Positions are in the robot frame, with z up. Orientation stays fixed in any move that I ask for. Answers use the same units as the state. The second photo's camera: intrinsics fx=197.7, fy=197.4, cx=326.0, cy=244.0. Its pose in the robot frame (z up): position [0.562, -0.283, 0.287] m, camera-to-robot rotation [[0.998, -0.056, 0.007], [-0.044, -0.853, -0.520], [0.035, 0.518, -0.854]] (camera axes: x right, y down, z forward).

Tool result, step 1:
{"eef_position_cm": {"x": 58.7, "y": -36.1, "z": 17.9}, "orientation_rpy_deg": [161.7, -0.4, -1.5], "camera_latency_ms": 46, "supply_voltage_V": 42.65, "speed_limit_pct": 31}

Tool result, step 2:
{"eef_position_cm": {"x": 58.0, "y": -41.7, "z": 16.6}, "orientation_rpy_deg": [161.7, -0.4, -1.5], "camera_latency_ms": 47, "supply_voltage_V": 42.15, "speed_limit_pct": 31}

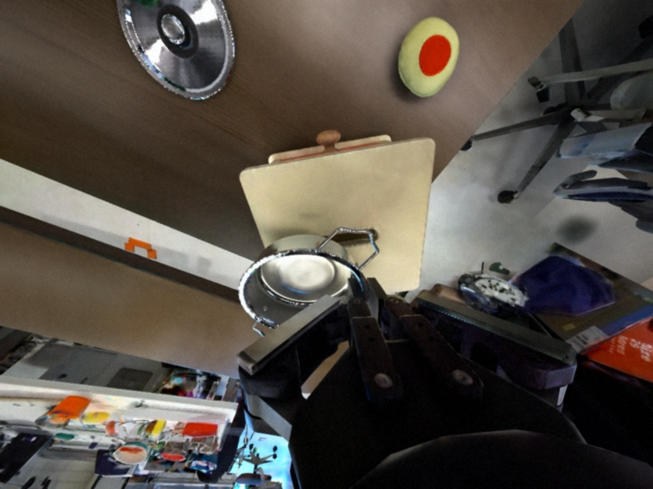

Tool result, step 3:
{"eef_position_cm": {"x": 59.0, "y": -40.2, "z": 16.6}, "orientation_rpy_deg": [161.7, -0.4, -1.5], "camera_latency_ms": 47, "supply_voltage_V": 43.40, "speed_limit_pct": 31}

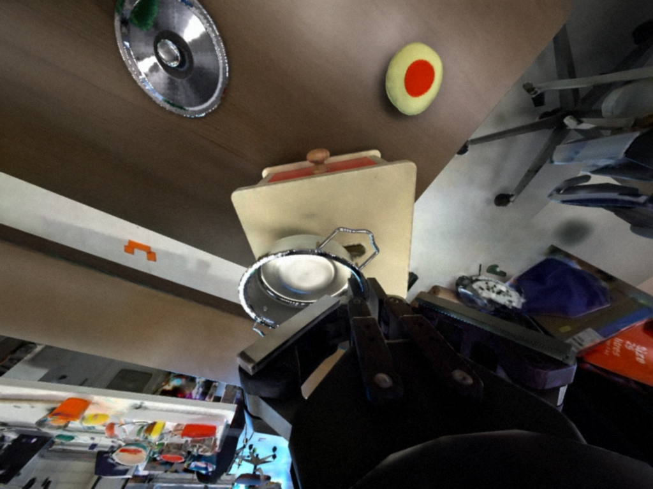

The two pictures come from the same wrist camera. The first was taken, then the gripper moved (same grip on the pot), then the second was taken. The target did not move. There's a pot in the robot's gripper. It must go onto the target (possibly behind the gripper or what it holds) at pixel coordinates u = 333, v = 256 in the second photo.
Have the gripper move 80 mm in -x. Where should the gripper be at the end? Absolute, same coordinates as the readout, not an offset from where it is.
{"x": 51.0, "y": -40.2, "z": 16.6}
